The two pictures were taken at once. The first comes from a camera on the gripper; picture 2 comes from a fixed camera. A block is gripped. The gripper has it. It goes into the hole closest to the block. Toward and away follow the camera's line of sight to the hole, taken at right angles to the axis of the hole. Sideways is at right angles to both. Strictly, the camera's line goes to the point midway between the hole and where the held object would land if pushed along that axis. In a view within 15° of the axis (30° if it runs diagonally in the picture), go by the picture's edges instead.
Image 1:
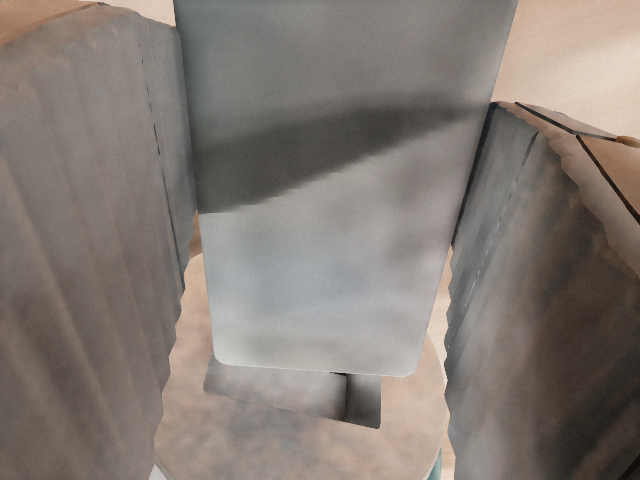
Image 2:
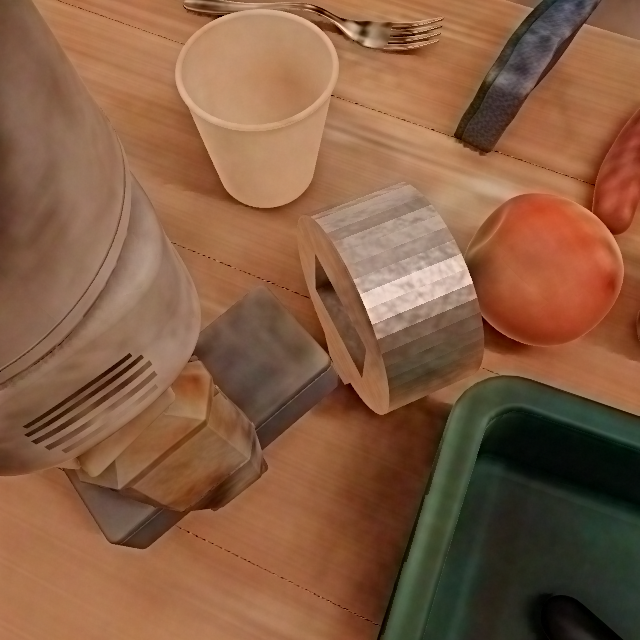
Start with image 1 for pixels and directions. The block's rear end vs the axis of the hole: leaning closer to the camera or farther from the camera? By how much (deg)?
5° farther

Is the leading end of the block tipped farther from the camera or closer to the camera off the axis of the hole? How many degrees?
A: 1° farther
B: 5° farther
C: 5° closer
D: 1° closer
C

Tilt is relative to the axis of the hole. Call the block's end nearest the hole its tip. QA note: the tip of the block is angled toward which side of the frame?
Right

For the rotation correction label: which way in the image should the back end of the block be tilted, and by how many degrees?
Right, 17°

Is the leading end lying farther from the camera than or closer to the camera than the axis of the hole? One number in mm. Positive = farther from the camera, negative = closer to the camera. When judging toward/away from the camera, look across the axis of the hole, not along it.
0.5

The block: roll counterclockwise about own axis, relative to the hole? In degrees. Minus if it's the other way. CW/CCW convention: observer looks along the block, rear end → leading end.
1

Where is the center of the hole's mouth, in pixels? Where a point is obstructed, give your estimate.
[300, 357]

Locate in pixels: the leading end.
[317, 326]

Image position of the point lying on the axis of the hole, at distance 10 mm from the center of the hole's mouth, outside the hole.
[309, 342]

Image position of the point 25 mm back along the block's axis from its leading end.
[322, 260]

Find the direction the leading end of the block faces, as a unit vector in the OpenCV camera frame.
[-0.06, 0.80, 0.60]

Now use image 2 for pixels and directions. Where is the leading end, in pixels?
[303, 331]

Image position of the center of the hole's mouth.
[338, 316]

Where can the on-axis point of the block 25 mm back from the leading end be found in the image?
[262, 365]

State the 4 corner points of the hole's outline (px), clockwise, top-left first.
[314, 252], [366, 348], [362, 378], [315, 289]

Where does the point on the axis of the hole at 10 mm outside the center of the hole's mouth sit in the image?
[319, 324]

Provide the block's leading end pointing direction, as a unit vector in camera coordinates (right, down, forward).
[0.76, -0.63, 0.12]

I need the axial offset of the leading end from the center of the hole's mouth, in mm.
18.7

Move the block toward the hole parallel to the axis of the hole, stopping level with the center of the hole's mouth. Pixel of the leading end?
[338, 317]

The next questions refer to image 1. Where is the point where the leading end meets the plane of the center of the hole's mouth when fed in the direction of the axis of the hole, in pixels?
[300, 356]

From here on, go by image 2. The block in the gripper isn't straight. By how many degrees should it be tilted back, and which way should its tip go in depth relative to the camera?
4°, tip away from the camera

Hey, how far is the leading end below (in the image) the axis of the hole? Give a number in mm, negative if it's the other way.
0.3
